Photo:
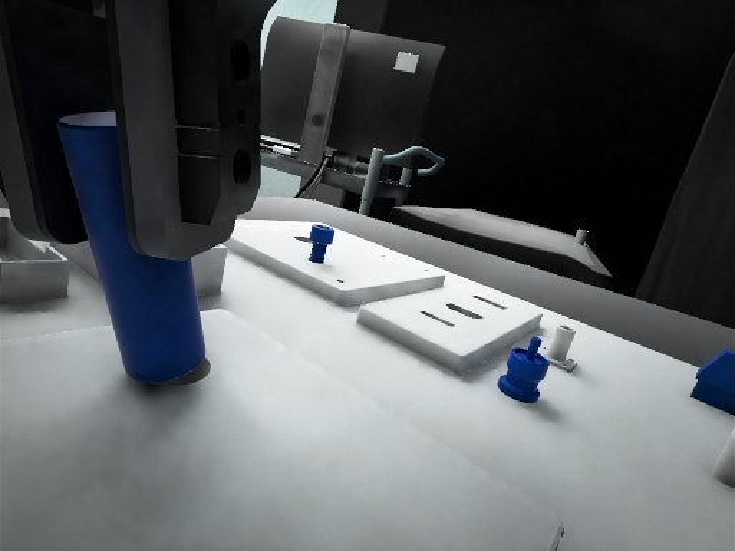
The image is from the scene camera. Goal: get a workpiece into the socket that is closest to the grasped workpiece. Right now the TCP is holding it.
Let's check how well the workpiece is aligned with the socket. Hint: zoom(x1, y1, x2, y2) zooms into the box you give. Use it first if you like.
zoom(50, 190, 290, 430)
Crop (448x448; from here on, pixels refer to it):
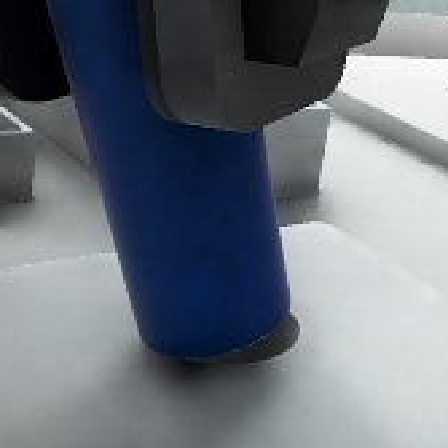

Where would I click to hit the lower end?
(217, 314)

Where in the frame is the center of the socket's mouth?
(226, 325)

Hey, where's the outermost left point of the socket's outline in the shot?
(147, 321)

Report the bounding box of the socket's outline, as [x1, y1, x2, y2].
[147, 293, 299, 363]

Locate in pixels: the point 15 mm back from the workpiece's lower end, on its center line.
(193, 202)

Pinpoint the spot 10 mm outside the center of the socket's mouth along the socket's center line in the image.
(237, 250)

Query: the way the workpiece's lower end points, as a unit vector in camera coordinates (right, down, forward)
[-0.04, 0.88, 0.47]

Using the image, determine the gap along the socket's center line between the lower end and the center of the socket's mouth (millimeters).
3 mm

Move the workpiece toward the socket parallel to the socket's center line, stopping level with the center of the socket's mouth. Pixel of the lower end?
(213, 340)

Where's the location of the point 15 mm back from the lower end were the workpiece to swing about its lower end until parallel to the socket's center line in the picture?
(234, 193)

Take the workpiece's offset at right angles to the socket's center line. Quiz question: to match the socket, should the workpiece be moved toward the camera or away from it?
Away from it

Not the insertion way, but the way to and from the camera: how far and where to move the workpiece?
3 mm farther from the camera

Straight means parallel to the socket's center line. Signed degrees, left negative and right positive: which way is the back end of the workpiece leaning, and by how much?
-15°

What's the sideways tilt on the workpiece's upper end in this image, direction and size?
Left, 15°

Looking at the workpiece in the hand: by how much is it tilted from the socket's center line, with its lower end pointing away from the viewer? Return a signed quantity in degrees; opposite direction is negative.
9

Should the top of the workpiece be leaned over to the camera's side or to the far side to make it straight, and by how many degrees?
To the far side, 9 degrees.
